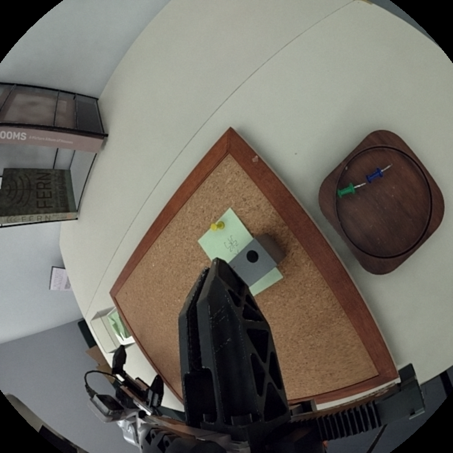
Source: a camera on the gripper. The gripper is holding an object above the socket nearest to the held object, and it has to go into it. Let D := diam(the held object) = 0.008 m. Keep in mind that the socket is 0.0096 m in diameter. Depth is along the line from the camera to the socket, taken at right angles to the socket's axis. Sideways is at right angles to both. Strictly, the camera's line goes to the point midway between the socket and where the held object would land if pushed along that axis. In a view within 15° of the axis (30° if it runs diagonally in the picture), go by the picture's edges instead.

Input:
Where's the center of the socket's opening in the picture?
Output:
(252, 256)

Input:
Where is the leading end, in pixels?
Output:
(235, 266)

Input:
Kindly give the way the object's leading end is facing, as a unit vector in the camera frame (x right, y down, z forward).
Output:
[0.52, -0.12, 0.84]

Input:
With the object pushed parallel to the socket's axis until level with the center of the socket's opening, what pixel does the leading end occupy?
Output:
(254, 255)

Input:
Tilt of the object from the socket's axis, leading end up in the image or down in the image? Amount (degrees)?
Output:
Hard to tell from this view: probably between 39 degrees up and 6 degrees down. I'd look again from closer, or from another side.

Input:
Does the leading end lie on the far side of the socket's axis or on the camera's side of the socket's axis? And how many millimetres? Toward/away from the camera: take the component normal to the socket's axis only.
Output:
Camera's side, 2.2 mm

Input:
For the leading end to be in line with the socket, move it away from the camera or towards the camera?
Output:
Away

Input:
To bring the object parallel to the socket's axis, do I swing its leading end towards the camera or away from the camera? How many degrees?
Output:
Unclear from this view: somewhere between 11 degrees towards and 34 degrees away. A closer look or another angle would help.
